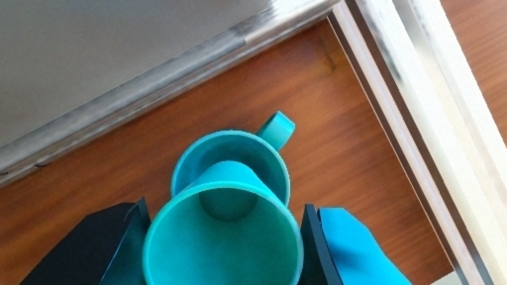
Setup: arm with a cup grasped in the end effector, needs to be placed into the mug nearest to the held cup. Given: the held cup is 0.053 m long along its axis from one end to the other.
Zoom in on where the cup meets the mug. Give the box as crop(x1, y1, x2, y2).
crop(120, 55, 350, 285)
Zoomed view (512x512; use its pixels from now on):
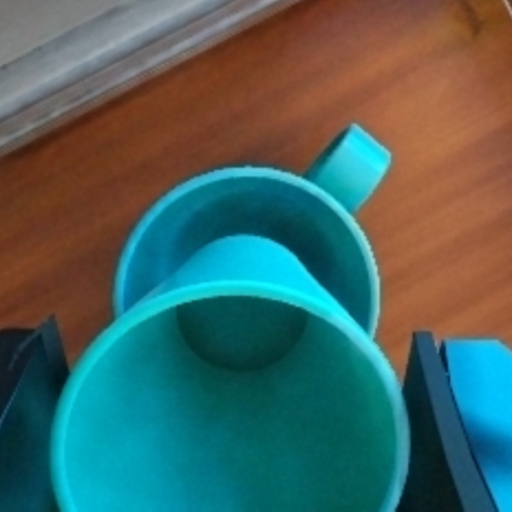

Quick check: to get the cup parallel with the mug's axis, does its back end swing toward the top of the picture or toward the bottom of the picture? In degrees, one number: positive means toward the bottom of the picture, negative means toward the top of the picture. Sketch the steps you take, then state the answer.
Leading end at (243, 304)
50 mm back along its center line: (235, 441)
If it were straight, that would be at (231, 411)
The difference has a component of 31.0 px toward the bottom of the picture
At about 8.05 px/mm, that's 31.0 / 8.05 = 3.9 mm
Its back end leans asin(3.9 / 50) = 4° that way, so its leading end points toward the top of the picture
Final answer: -4
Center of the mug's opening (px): (248, 300)
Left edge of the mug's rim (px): (121, 303)
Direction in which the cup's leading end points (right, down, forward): [-0.08, -0.14, 0.99]
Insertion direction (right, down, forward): [-0.07, -0.06, 1.00]

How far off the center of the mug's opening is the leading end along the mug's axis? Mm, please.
Hard to tell from nearly end-on: about 3 to 16 mm. A side view would settle it.
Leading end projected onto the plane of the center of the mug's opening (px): (243, 298)
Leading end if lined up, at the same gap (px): (248, 306)
